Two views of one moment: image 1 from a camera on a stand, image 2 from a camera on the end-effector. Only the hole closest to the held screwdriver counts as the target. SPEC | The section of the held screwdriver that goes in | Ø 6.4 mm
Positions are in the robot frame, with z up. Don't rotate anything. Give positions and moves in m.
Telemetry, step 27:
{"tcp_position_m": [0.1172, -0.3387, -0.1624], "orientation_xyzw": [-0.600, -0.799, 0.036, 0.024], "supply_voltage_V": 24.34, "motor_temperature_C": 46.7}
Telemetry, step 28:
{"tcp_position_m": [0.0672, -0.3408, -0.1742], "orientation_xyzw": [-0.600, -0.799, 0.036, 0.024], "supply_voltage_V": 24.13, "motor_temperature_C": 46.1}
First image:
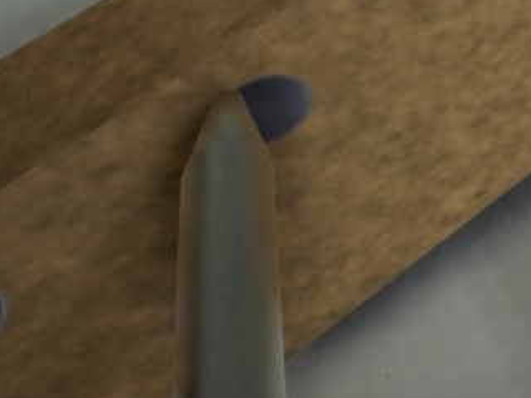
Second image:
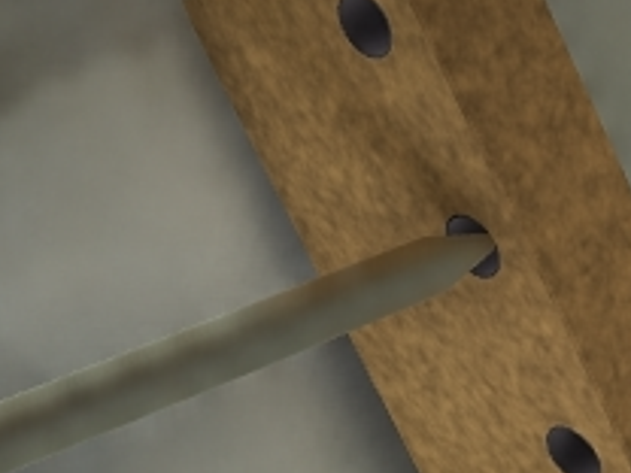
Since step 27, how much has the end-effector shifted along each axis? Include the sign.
[-0.0500, -0.0021, -0.0118]
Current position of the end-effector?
[0.0672, -0.3408, -0.1742]
